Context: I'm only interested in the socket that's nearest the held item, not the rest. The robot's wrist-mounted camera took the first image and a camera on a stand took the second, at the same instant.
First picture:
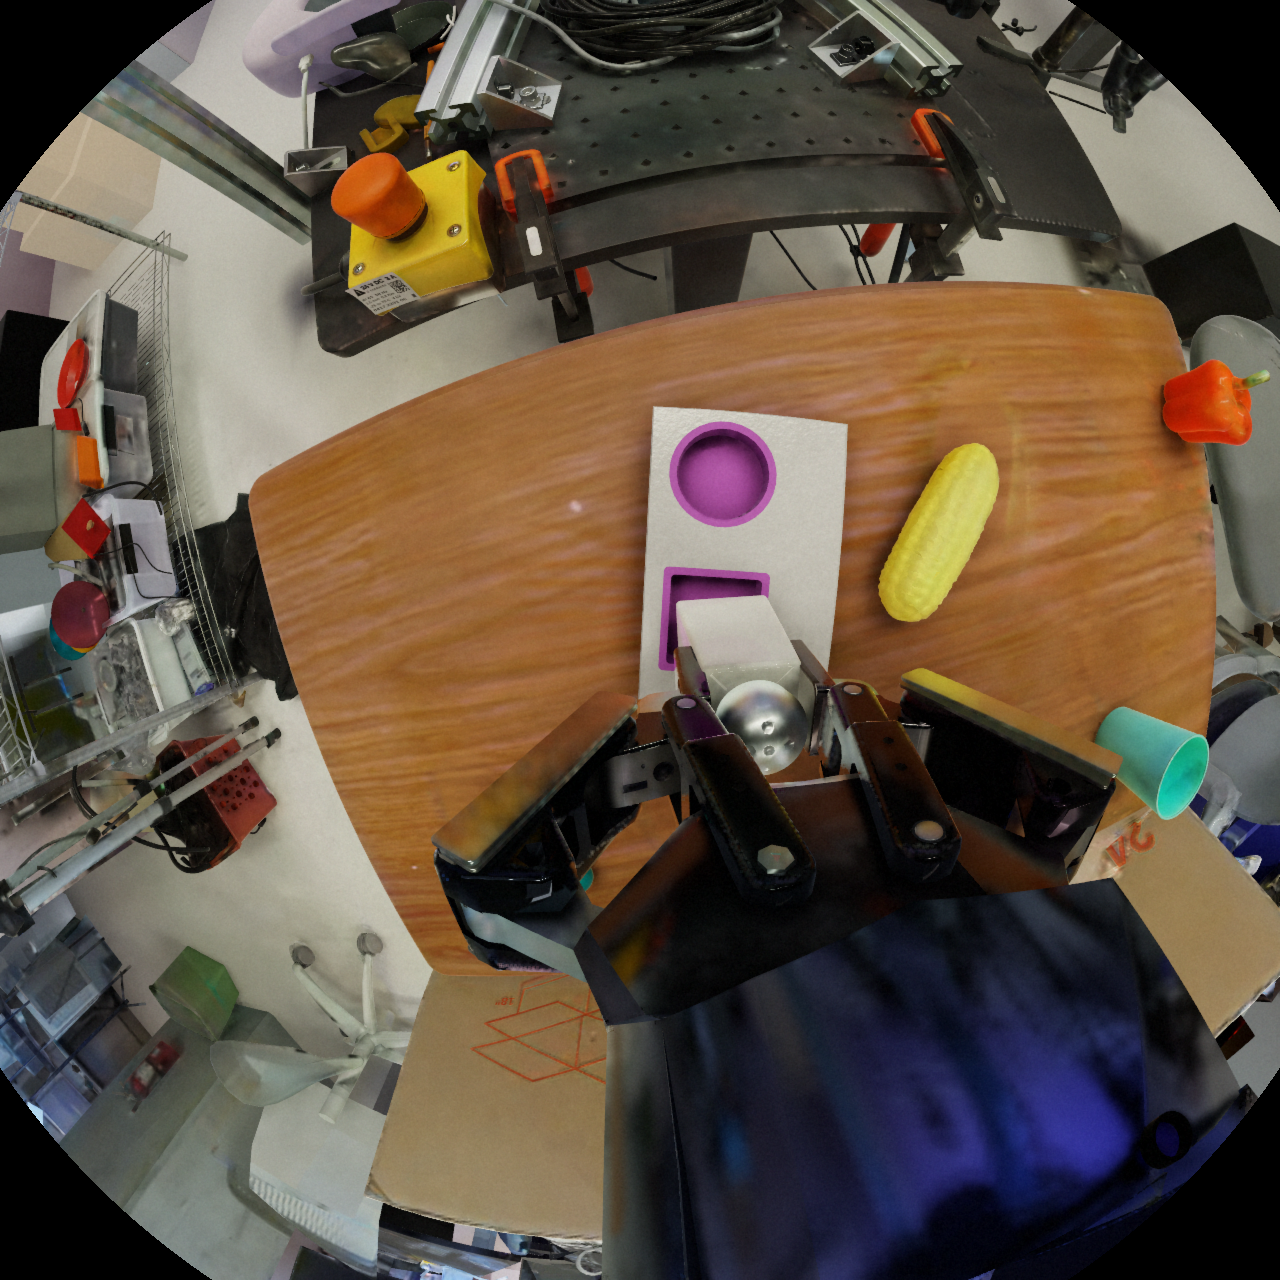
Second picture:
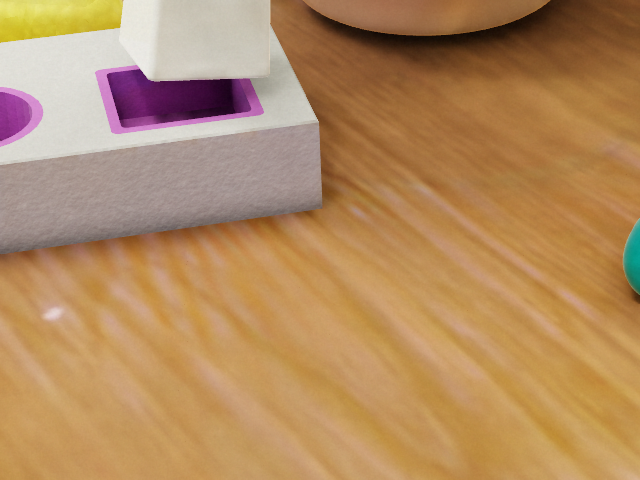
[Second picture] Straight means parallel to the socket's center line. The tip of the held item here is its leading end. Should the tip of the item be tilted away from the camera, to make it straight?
Yes
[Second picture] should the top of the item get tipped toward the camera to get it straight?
yes
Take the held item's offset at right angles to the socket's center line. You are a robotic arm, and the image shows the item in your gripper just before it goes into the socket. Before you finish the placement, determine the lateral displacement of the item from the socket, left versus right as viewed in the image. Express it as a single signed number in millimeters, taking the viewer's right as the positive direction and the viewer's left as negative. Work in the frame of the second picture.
+5.1 mm
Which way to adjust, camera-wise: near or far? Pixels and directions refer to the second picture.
Near.
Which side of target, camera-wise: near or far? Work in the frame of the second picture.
Far.
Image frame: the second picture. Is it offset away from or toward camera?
Away
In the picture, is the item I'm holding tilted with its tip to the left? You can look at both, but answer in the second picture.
Yes
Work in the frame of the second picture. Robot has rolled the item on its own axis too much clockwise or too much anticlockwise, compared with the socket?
anticlockwise
